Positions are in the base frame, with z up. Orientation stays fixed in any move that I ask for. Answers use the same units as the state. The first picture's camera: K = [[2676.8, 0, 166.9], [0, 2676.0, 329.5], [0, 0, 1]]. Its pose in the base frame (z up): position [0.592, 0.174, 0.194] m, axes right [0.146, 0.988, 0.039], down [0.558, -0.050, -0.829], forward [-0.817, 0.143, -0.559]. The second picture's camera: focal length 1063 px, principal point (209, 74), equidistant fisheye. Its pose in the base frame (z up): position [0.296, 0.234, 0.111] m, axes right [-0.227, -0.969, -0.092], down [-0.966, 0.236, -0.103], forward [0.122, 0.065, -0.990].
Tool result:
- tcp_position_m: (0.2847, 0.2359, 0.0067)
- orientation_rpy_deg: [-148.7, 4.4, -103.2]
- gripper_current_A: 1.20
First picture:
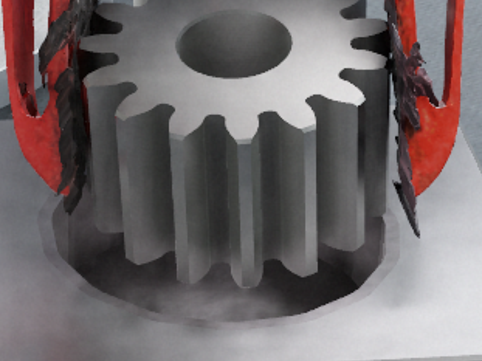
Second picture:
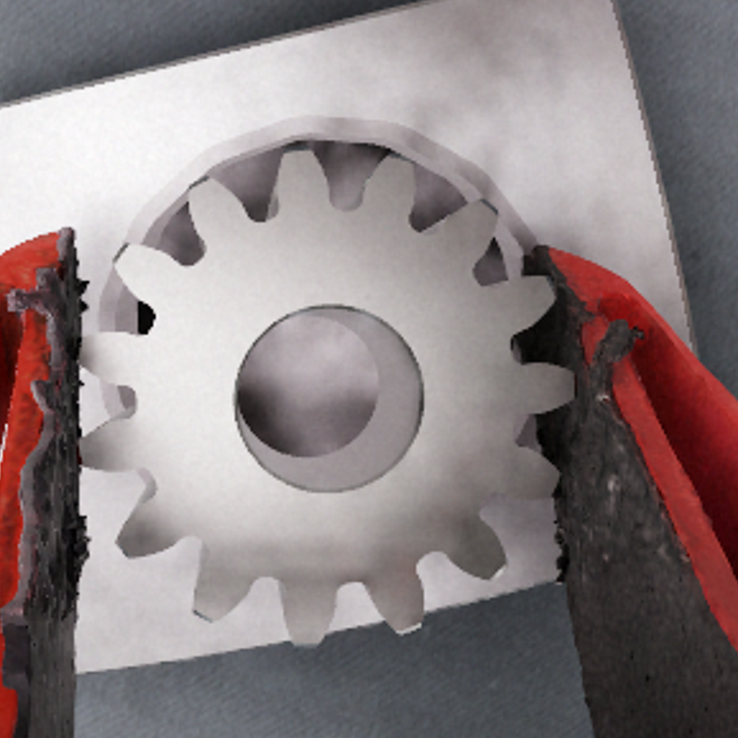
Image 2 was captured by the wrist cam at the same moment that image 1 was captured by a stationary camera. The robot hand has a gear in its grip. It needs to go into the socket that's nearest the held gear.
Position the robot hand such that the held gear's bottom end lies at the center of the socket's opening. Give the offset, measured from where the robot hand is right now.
(0.0028, -0.0030, -0.0044)
